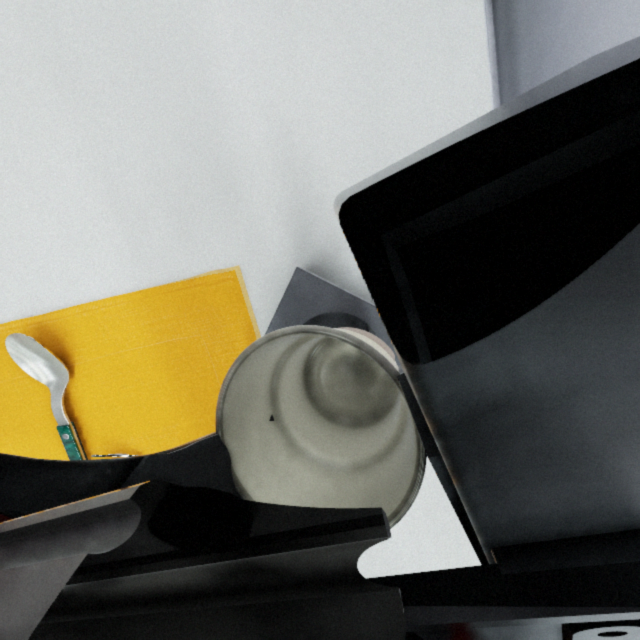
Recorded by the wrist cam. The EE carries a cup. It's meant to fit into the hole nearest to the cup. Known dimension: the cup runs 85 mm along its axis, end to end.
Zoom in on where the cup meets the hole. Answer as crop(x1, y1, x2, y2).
crop(220, 260, 540, 580)
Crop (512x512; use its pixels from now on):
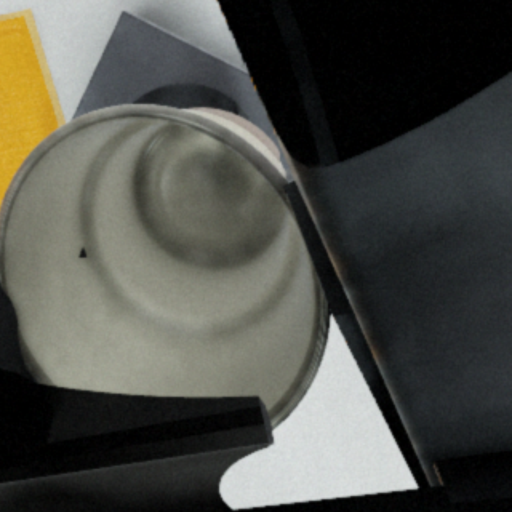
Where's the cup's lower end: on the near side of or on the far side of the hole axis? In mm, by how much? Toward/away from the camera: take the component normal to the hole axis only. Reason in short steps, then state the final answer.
Leading end at [206, 189], hole at [184, 157]
Gap along the axis ≈ 23.4 mm
Pushed straight in, it lands at [200, 168]
Its miss has a component of 14.2 px to the far side
Scale that way ≈ 1.99 px/mm
Offset = 14.2 / 1.99 = 7.1 mm
So: Far side, 7.1 mm
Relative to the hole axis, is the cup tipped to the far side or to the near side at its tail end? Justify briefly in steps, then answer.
Leading end at [206, 189]
50 mm back along its center line: [177, 229]
If it were straight, that would be at [225, 259]
The difference has a component of 33.2 px to the near side
At about 3.03 px/mm, that's 33.2 / 3.03 = 11.0 mm
Its tail end leans asin(11.0 / 50) = 13° that way, so its leading end points to the far side
So: Near side
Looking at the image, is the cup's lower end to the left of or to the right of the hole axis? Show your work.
Leading end at [206, 189], hole at [184, 157]
Gap along the axis ≈ 23.4 mm
Pushed straight in, it lands at [200, 168]
Its miss has a component of 13.9 px right
Scale that way ≈ 2.1 px/mm
Offset = 13.9 / 2.1 = 6.6 mm
So: Right
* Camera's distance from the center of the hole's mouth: 19.4 cm
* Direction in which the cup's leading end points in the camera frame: [0.28, -0.02, 0.96]
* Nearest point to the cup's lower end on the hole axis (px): [187, 176]
